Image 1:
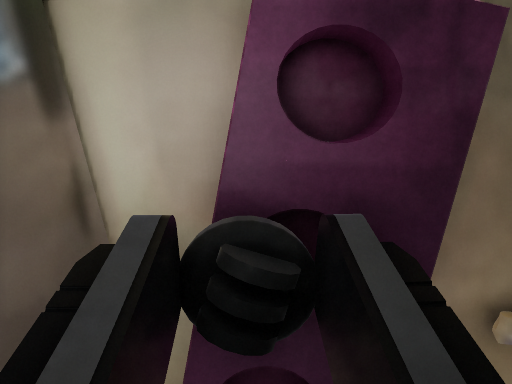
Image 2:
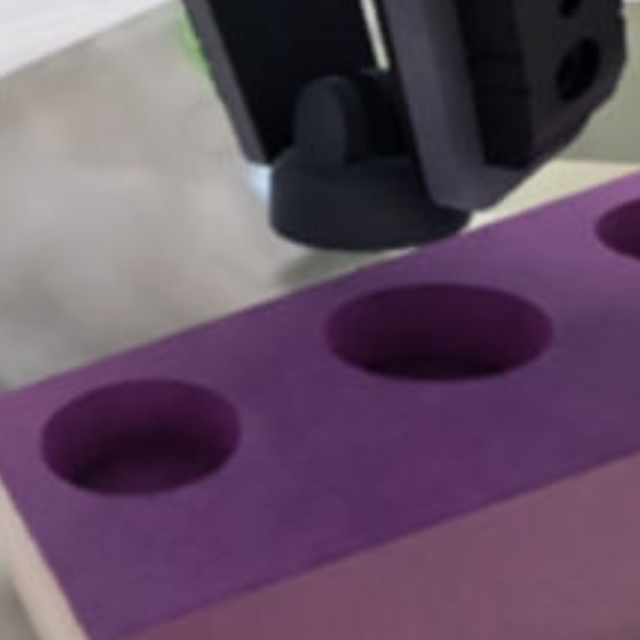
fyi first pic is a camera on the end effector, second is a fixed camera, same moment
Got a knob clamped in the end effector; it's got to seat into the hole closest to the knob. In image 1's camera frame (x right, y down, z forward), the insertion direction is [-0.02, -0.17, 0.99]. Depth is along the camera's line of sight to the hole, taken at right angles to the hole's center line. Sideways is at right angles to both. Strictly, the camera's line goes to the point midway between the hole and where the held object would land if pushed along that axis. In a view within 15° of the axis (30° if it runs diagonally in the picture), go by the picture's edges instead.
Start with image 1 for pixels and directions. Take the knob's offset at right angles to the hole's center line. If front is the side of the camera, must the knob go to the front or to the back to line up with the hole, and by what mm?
To the back, 5 mm.

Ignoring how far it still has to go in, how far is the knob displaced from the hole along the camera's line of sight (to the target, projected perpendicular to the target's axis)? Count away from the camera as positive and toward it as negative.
-5 mm

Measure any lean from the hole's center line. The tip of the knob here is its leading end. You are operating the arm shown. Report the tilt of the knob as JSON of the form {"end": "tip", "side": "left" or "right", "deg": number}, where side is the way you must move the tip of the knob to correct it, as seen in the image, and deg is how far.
{"end": "tip", "side": "right", "deg": 1.6}

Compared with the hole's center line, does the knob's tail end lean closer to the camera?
Yes

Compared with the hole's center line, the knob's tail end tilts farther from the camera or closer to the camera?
Closer

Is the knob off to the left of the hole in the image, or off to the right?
It's off to the left.

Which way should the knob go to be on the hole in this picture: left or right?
right

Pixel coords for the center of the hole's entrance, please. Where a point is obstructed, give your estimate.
(300, 260)

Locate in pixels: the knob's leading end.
(247, 272)

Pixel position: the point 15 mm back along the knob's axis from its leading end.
(248, 298)

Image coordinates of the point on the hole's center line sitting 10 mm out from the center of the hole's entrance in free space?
(306, 276)

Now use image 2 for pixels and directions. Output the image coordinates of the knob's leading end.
(365, 220)

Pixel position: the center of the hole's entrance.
(430, 328)

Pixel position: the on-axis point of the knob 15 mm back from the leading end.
(372, 114)

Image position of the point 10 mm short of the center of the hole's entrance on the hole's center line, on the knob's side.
(432, 262)

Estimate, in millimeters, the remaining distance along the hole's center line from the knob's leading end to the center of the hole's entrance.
13 mm

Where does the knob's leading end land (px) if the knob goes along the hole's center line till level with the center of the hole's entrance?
(366, 298)

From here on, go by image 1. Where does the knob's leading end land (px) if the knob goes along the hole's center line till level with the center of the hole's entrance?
(247, 253)

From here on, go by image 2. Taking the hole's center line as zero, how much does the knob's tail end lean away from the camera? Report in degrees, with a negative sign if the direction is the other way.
3.1

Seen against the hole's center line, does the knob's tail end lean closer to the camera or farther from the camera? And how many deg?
3.1 degrees farther

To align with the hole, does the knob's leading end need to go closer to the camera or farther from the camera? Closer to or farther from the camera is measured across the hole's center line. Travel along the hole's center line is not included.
Closer
